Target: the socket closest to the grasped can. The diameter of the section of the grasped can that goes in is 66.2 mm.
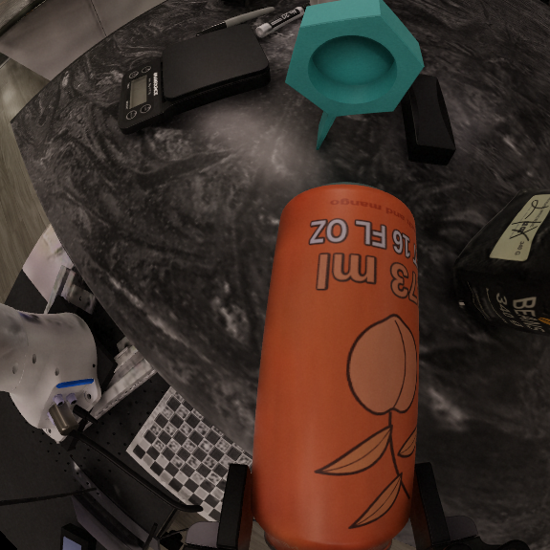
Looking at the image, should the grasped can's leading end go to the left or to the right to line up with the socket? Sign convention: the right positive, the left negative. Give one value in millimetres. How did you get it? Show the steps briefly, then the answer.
Leading end at (348,210), socket at (352,72)
Gap along the axis ≈ 121.6 mm
Pushed straight in, it lands at (353,66)
Its miss has a component of 1.2 px to the right
Scale that way ≈ 1.35 px/mm
Offset = 1.2 / 1.35 = 0.9 mm
Answer: -0.9
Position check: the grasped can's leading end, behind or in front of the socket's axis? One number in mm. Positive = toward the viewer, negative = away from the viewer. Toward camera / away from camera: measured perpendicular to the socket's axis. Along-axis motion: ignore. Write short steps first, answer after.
Leading end at (348,210), socket at (352,72)
Gap along the axis ≈ 121.6 mm
Pushed straight in, it lands at (353,66)
Its miss has a component of 6.3 px toward the viewer
Scale that way ≈ 1.03 px/mm
Offset = 6.3 / 1.03 = 6.1 mm
Answer: 6.1
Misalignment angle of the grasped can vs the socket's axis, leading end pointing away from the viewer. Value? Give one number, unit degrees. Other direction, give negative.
4
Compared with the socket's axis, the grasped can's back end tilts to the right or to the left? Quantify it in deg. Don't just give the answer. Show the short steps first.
Leading end at (348,210)
50 mm back along its center line: (343,308)
If it were straight, that would be at (343,309)
The difference has a component of 0.9 px to the left
At about 2.24 px/mm, that's 0.9 / 2.24 = 0.4 mm
Its back end leans asin(0.4 / 50) = 0° that way
Answer: 0°
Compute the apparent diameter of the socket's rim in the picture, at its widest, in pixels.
90 px
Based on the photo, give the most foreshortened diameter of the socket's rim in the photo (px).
68 px
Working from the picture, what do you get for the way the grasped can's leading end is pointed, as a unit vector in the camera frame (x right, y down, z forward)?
[0.06, -0.90, 0.43]
